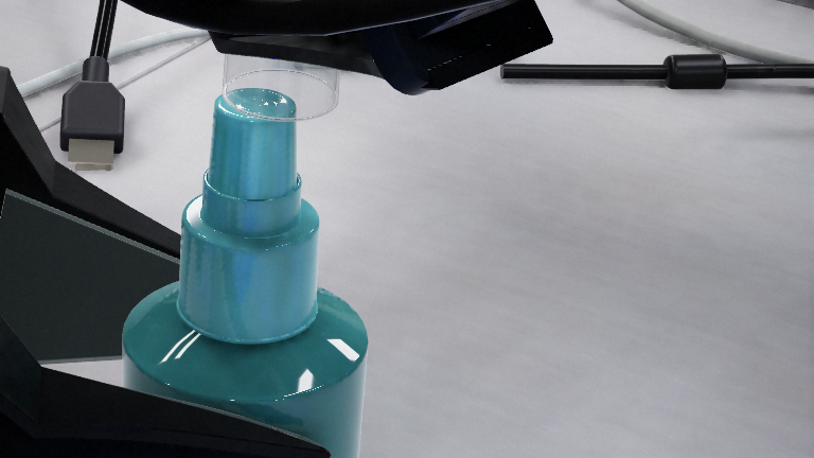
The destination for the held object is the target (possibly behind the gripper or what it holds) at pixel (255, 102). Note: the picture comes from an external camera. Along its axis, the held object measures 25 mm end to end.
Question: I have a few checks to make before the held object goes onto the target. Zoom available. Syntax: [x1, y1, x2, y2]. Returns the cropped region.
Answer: [220, 0, 420, 200]
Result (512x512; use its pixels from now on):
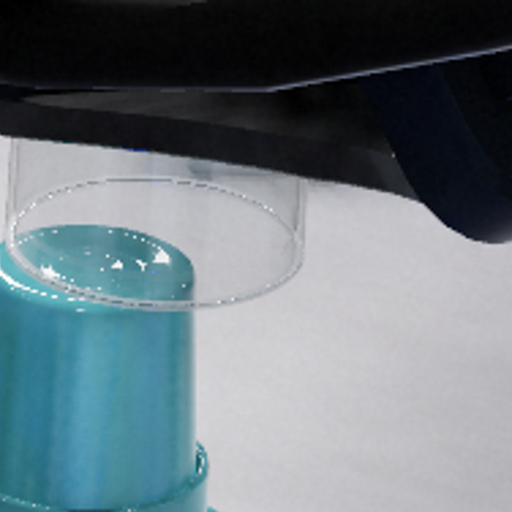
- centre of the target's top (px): (90, 262)
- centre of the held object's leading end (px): (154, 244)
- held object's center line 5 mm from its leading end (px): (158, 177)
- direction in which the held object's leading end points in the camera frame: [-0.09, 0.86, 0.50]
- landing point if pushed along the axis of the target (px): (153, 265)
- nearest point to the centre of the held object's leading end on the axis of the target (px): (91, 241)
